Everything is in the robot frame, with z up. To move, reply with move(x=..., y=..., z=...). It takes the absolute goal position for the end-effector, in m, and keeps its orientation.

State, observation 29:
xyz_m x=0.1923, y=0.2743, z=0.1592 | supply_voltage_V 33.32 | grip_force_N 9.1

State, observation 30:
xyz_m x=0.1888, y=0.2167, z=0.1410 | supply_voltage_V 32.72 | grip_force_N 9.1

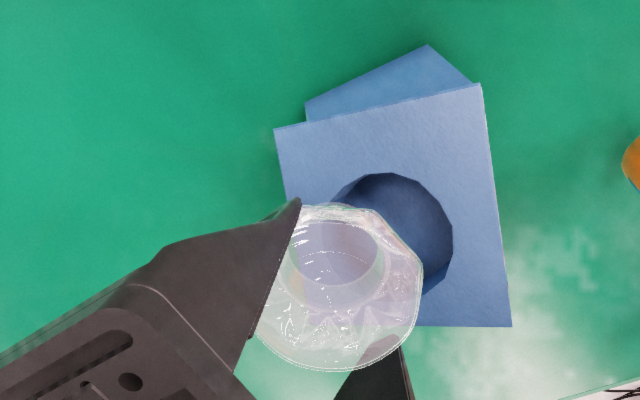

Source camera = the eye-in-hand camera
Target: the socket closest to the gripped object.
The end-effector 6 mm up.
move(x=0.1888, y=0.2167, z=0.1470)
